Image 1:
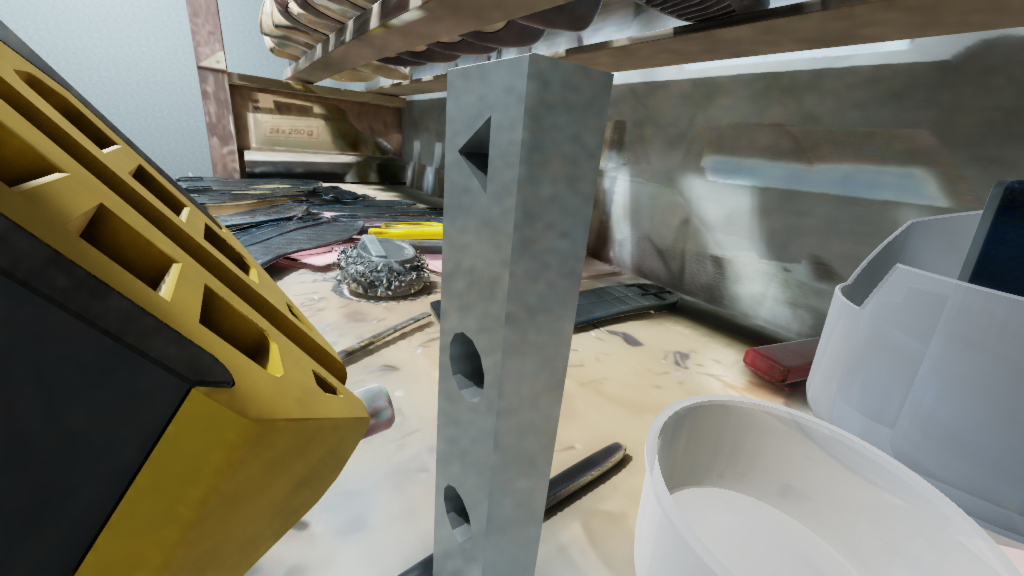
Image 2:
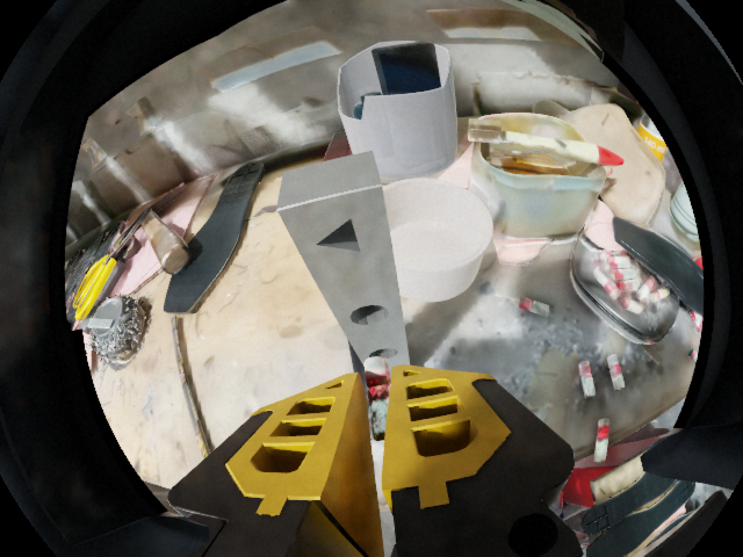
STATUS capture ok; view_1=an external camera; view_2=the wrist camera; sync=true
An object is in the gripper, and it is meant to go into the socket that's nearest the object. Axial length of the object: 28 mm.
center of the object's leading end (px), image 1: [388, 404]
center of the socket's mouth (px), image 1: [465, 366]
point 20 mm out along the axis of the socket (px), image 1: [363, 395]
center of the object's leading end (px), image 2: [375, 359]
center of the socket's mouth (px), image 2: [369, 315]
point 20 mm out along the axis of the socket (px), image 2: [377, 367]
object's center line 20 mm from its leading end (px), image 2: [383, 415]
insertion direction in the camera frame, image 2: [-0.13, -0.79, 0.59]
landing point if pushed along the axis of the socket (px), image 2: [370, 320]
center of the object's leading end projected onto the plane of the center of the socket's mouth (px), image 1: [463, 381]
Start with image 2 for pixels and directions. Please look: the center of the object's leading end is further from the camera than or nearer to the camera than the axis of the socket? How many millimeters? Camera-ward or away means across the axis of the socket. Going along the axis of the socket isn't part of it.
further, 3.8 mm
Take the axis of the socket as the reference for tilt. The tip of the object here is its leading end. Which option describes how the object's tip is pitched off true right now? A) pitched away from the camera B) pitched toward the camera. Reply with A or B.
B
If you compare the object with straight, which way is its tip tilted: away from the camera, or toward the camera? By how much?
Toward the camera, 5.2 degrees
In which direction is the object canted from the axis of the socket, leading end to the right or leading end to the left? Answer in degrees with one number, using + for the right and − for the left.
0.5
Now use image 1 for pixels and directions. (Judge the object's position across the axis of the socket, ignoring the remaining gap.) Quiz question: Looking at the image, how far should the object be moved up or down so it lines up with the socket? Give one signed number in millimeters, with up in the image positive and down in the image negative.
+2.7 mm
